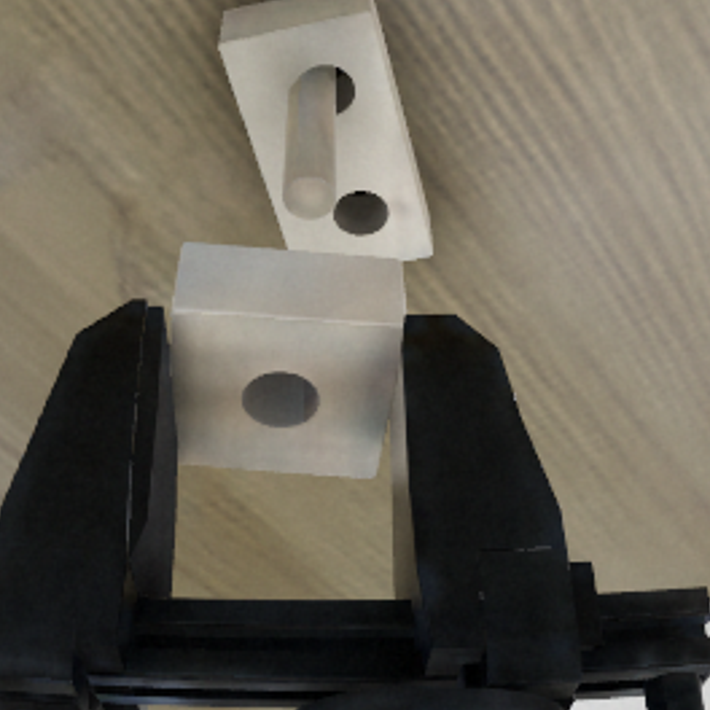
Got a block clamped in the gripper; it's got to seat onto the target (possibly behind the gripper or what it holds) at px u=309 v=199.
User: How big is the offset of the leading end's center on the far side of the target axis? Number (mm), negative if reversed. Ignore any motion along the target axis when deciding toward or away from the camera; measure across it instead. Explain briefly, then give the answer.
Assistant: Leading end at (283, 328), target at (309, 199)
Gap along the axis ≈ 32.3 mm
Pushed straight on, it lands at (290, 197)
Its miss has a component of 1.1 px closer to the camera
Scale that way ≈ 4.86 px/mm
Offset = 1.1 / 4.86 = 0.2 mm
Final answer: -0.2
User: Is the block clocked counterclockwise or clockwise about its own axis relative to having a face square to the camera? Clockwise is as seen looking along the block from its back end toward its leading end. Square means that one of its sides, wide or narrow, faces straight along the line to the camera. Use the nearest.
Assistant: clockwise
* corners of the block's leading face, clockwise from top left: (182, 239), (402, 256), (374, 407), (177, 393)
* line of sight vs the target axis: 36°
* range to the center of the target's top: 18.8 cm
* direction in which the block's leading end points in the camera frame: [0.00, -0.59, 0.81]
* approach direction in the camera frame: [0.01, -0.61, 0.79]
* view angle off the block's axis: 41°
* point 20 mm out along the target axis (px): (307, 276)
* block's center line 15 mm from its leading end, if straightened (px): (280, 404)
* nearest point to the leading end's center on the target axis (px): (305, 330)
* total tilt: 2°
